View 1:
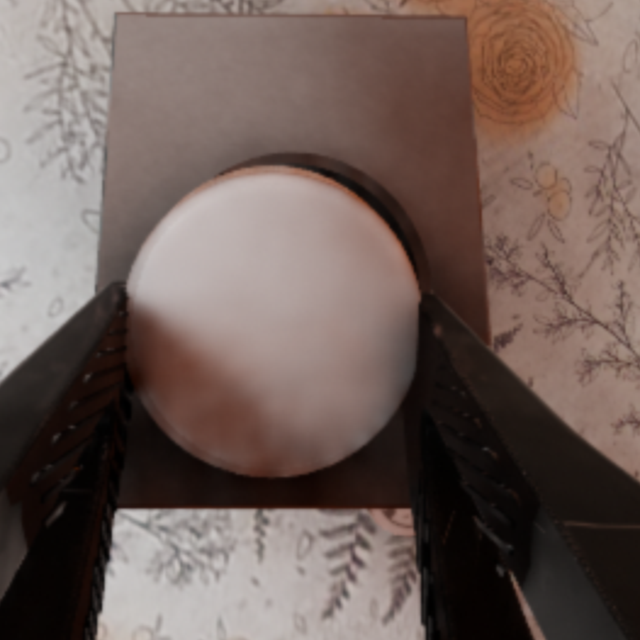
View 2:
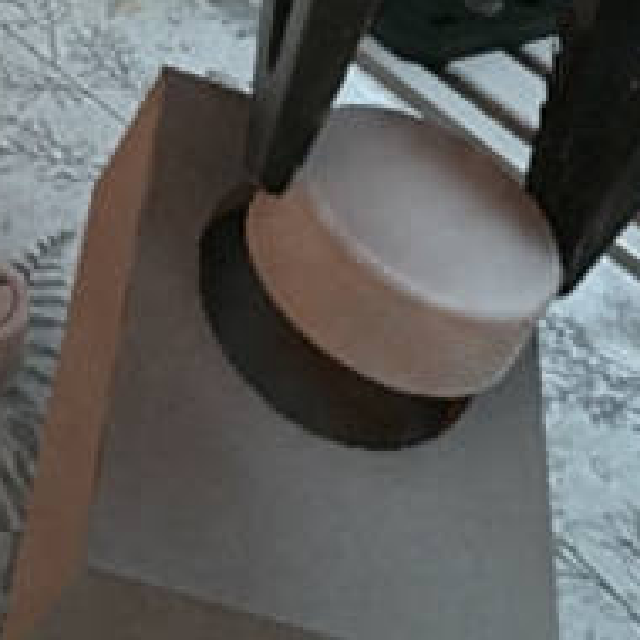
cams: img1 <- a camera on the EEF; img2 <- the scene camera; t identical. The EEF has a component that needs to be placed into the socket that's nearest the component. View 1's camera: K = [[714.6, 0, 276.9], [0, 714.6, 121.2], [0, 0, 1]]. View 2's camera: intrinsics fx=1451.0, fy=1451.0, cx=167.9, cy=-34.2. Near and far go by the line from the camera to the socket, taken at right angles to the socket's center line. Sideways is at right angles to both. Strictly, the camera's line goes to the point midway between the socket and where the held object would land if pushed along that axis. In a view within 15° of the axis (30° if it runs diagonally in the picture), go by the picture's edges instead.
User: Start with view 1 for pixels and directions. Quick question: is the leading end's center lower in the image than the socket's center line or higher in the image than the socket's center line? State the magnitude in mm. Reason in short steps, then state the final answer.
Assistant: Leading end at [271, 301], socket at [294, 287]
Gap along the axis ≈ 4.4 mm
Pushed straight in, it lands at [271, 302]
Its miss has a component of 15.8 px toward the bottom of the picture
Scale that way ≈ 6.79 px/mm
Offset = 15.8 / 6.79 = 2.3 mm
Answer: 2.3 mm lower
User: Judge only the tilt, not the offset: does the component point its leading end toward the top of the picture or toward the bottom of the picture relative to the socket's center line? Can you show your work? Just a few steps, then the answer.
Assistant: Leading end at [271, 301]
10 mm back along its center line: [272, 317]
If it were straight, that would be at [272, 299]
The difference has a component of 17.6 px toward the bottom of the picture
At about 7.88 px/mm, that's 17.6 / 7.88 = 2.2 mm
Its rear end leans asin(2.2 / 10) = 13° that way, so its leading end points toward the top of the picture
Answer: Up
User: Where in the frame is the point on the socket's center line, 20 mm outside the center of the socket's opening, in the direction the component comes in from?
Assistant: [300, 279]
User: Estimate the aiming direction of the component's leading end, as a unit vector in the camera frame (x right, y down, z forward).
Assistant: [-0.02, 0.05, 1.00]
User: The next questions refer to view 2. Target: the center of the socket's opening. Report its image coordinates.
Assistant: [343, 299]
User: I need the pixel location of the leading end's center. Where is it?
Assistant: [381, 275]
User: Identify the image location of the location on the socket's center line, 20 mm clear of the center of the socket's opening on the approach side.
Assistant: [412, 219]
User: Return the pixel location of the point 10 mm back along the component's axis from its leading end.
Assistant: [416, 223]
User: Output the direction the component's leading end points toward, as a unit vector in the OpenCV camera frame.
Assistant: [-0.37, 0.79, 0.49]
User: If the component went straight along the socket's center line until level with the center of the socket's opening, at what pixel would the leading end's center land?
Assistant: [366, 292]
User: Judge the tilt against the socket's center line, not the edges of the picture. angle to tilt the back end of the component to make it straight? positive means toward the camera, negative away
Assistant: +11°
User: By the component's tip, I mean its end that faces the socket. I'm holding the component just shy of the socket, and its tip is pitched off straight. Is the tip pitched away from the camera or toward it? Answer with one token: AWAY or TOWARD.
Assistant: TOWARD
